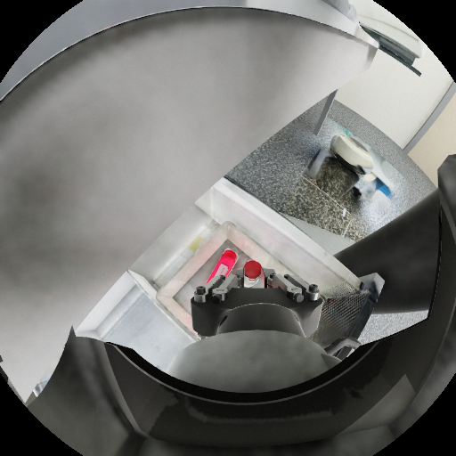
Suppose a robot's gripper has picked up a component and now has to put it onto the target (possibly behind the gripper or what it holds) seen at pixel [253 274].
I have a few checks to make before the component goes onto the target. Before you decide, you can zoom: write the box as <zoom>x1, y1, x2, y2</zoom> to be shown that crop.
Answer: <zoom>190, 200, 290, 300</zoom>
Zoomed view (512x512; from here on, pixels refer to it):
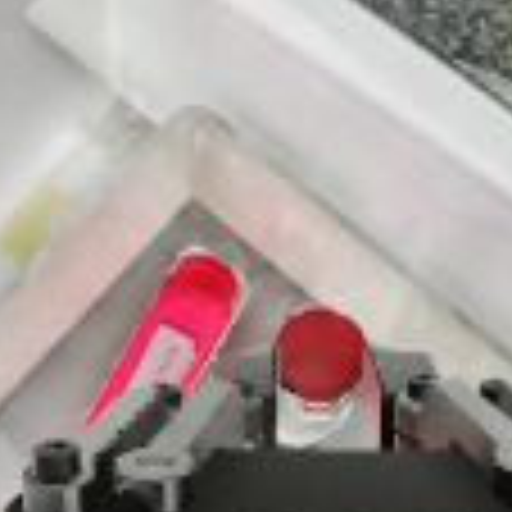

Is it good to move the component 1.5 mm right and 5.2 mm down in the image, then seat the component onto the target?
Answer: Not yet. Tilt the component's back end 6 degrees right and 3 degrees up in the image, pivoting on its leading end. Then make that move, and slide it straight on.
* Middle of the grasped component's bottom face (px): [317, 359]
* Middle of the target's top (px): [322, 381]
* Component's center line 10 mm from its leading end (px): [319, 354]
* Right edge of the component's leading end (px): [364, 357]
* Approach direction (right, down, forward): [-0.01, 0.38, 0.92]
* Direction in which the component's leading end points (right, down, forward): [0.09, 0.33, 0.94]
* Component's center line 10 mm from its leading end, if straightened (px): [323, 352]
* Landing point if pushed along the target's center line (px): [316, 361]
